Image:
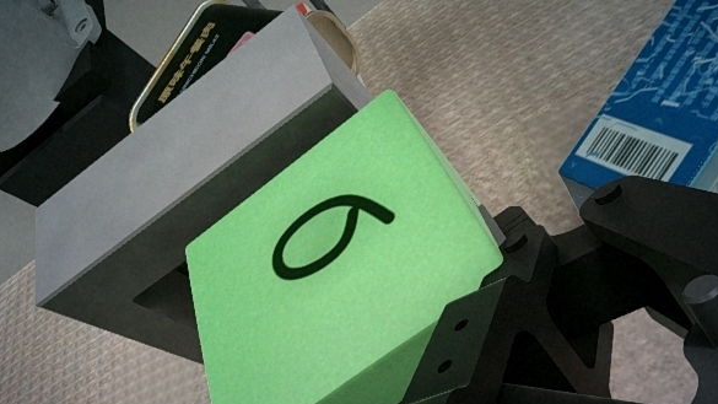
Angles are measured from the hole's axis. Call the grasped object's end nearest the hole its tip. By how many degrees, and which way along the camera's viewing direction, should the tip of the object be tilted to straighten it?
6.8° toward the camera

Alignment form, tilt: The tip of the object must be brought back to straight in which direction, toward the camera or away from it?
The tip must be brought back 6.8° toward the camera.

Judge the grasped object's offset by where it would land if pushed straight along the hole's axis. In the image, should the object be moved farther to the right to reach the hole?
No

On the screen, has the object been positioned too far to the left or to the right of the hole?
It has been positioned too far to the right.

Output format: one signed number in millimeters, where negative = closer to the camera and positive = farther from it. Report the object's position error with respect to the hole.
-31
